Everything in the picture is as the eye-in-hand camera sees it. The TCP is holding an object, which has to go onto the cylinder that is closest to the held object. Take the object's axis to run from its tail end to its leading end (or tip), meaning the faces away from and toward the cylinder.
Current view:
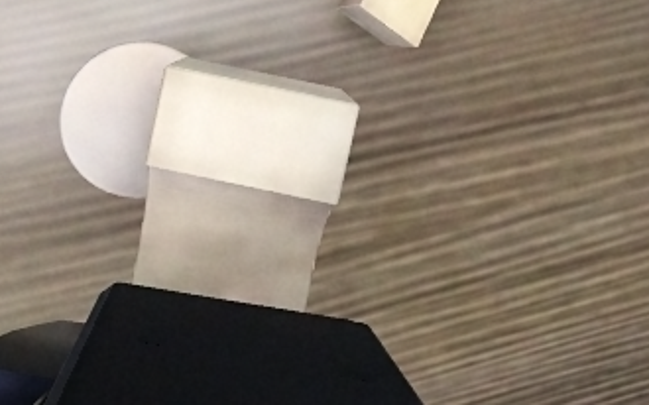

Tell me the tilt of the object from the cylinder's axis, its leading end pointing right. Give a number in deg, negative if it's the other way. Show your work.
Leading end at [228, 239]
20 mm back along its center line: [223, 271]
If it were straight, that would be at [239, 270]
The difference has a component of 16.4 px left
At about 6.33 px/mm, that's 16.4 / 6.33 = 2.6 mm
Its tail end leans asin(2.6 / 20) = 7° that way, so its leading end points right
Final answer: 7

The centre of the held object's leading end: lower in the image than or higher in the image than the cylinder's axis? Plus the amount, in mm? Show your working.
Leading end at [228, 239], cylinder at [140, 120]
Gap along the axis ≈ 5.6 mm
Pushed straight on, it lands at [225, 232]
Its miss has a component of 112.3 px down in the image
Scale that way ≈ 5.32 px/mm
Offset = 112.3 / 5.32 = 21.1 mm
Final answer: Lower, 21.1 mm

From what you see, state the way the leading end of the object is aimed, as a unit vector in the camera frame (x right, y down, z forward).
[0.07, -0.07, 1.00]

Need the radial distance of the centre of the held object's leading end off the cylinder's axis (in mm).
26.4 mm
